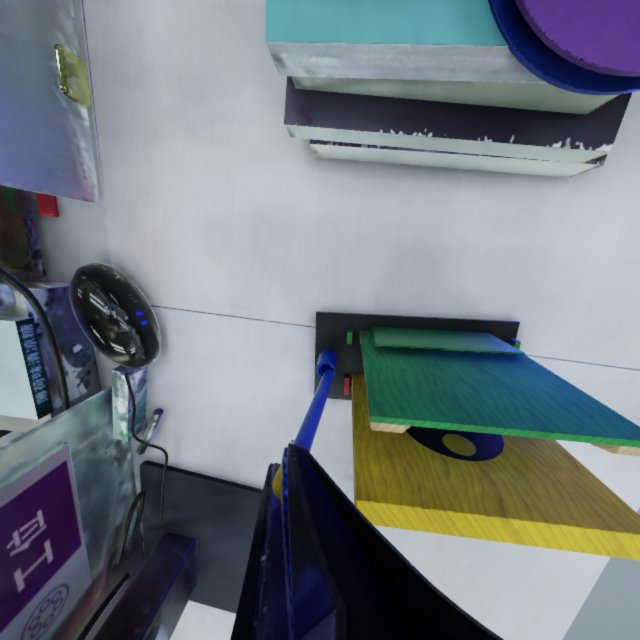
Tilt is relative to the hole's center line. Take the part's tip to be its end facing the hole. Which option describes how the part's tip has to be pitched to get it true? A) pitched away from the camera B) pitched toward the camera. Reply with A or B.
B

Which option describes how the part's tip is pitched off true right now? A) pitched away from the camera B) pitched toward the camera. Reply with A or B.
A

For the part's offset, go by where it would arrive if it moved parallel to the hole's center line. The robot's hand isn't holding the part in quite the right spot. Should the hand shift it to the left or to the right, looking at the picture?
It should shift it to the left.

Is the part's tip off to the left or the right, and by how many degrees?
The right, 5°

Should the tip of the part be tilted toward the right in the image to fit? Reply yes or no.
no

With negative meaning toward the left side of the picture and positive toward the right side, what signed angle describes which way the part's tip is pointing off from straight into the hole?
+5°
